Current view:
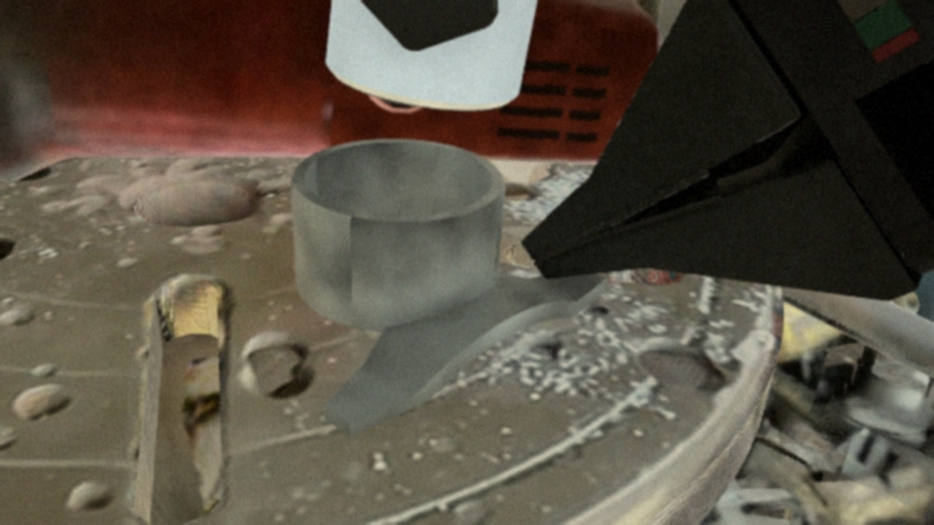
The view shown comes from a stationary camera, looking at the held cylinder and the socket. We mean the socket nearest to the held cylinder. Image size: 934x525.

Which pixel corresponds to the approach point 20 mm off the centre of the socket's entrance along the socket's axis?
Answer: [401, 71]
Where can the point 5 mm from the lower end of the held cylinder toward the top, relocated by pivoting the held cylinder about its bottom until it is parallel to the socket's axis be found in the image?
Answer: [423, 56]
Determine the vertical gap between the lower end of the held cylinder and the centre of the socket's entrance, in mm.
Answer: 18
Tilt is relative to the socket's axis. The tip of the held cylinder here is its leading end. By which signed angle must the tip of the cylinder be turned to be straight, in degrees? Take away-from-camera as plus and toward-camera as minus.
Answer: +3.4°
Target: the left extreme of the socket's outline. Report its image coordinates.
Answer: [304, 173]
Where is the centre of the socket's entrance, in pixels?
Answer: [399, 175]
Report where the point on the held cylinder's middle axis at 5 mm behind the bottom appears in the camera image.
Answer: [426, 56]
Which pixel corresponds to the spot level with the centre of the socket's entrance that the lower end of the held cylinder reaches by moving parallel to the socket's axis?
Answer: [419, 175]
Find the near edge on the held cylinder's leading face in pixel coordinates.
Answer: [423, 109]
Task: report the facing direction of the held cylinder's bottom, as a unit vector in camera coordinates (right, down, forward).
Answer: [-0.17, 0.90, 0.41]
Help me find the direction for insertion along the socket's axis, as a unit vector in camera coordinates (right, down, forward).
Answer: [-0.05, 0.88, 0.48]
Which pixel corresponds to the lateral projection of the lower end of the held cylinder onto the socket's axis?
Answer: [400, 83]
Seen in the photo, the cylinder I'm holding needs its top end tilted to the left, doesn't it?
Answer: Yes
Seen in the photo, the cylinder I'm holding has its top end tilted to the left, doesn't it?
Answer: No
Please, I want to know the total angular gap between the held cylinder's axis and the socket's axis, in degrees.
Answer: 7.6
